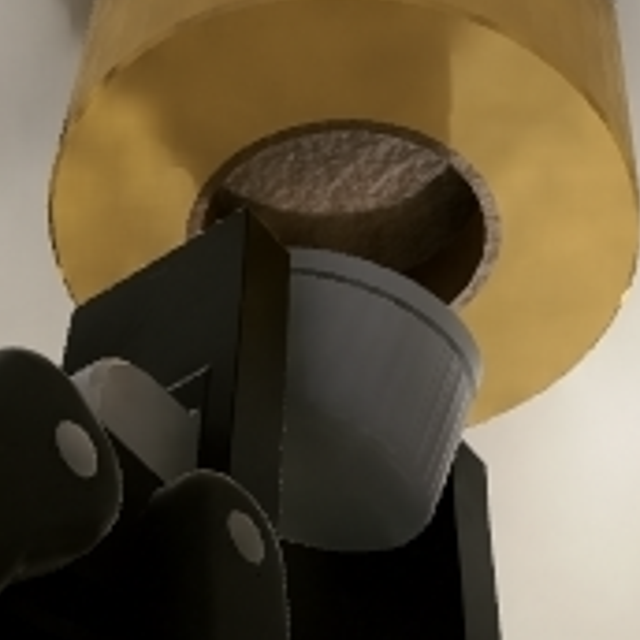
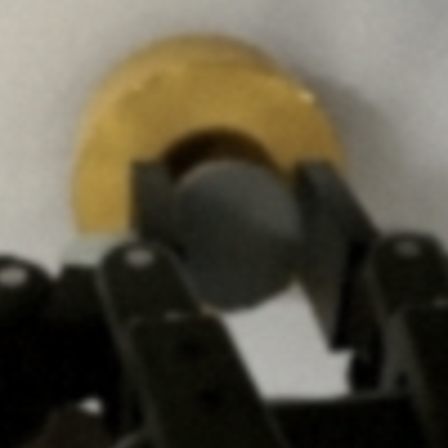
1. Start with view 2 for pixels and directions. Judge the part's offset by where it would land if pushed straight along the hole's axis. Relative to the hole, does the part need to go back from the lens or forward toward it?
Forward toward the lens, 1.0 mm.
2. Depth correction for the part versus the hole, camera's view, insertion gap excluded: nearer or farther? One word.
nearer
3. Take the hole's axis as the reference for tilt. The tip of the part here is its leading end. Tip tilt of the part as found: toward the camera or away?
As found, the tip is tilted 19.3° away from the camera.
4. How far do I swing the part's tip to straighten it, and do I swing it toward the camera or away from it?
19.3°, toward the camera
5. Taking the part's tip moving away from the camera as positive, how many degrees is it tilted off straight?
19.3°
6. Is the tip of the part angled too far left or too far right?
Too far left
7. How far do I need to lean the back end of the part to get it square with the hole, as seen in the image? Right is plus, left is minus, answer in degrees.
-6.9°
